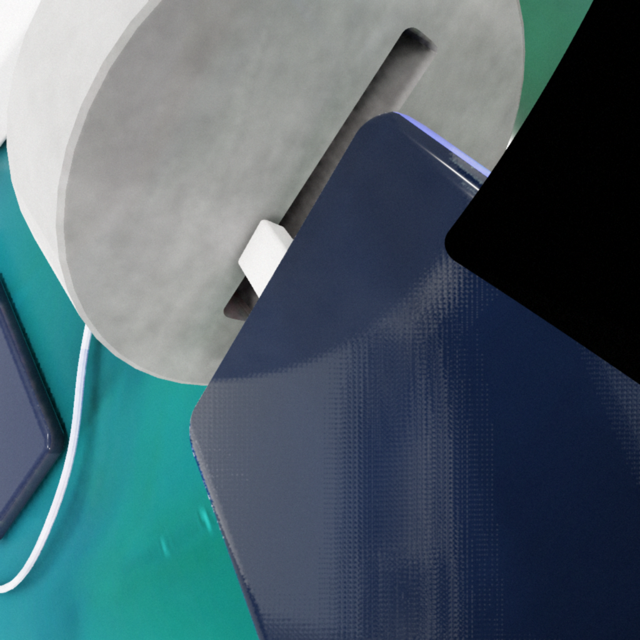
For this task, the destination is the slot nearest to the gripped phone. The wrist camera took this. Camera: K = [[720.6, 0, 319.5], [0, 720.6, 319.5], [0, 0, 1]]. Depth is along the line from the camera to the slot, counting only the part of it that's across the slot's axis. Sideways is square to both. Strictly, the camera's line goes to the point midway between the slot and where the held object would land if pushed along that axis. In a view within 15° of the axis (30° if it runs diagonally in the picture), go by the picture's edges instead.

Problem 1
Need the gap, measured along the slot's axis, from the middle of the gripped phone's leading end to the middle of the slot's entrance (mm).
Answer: 1.5 mm

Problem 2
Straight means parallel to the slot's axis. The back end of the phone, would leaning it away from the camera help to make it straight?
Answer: Yes

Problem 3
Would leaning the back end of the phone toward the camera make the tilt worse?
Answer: Yes

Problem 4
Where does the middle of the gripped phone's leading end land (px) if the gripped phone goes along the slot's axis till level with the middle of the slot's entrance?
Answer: (256, 239)

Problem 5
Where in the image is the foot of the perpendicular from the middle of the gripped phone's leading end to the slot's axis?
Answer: (329, 191)

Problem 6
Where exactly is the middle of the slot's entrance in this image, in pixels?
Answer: (325, 188)

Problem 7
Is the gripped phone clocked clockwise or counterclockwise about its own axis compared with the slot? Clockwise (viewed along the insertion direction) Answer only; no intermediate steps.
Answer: counterclockwise

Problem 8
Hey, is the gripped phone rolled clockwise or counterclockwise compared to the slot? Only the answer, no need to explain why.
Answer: counterclockwise

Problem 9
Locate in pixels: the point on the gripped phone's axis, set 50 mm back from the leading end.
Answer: (363, 396)

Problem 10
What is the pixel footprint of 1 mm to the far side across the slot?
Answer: 3.3

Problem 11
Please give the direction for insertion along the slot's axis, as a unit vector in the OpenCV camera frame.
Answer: [-0.55, -0.61, 0.57]

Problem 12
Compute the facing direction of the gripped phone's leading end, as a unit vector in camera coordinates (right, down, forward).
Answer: [-0.37, -0.54, 0.75]

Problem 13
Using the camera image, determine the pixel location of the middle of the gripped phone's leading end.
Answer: (260, 244)
